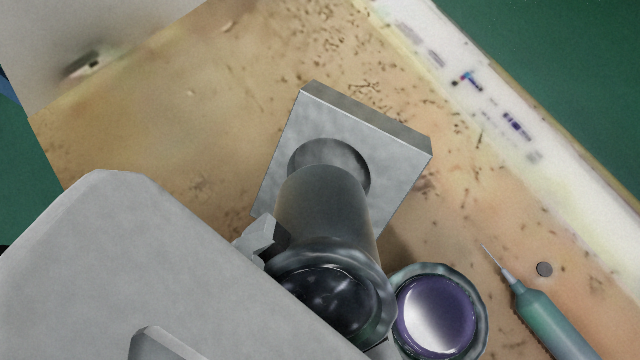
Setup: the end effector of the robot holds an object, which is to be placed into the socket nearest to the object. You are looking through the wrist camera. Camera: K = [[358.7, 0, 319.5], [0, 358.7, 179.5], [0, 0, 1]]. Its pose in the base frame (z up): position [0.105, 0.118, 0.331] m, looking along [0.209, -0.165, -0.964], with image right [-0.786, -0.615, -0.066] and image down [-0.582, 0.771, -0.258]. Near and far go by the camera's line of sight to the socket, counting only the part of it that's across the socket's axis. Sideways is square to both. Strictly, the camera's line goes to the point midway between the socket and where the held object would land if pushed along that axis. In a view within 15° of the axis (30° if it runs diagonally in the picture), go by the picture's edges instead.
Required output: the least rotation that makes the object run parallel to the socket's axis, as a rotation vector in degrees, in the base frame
[-5, 8, -8]
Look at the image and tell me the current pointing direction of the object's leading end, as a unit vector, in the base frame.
[0.44, -0.49, -0.75]
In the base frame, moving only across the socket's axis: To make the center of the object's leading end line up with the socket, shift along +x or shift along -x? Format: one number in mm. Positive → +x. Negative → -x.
3.6
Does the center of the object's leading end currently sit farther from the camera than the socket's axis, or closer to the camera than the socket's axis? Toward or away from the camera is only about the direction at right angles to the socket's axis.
Farther
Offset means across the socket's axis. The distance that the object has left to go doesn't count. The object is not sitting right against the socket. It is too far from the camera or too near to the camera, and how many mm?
Too far from the camera, by 9.3 mm.
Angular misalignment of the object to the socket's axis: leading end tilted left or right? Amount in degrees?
Left, 11.7 deg
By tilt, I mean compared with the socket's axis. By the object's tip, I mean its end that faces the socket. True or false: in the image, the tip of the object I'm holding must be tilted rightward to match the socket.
True
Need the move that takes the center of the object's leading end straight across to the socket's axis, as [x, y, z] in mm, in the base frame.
[3.6, -6.4, 6.4]
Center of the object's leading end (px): (321, 202)
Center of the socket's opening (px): (327, 178)
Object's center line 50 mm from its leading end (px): (321, 247)
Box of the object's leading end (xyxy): [278, 162, 364, 237]
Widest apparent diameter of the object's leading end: 86 px
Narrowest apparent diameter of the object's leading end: 74 px
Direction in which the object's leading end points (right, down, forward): [0.01, -0.45, 0.90]
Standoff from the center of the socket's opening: 17.0 mm
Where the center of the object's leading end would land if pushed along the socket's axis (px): (326, 190)
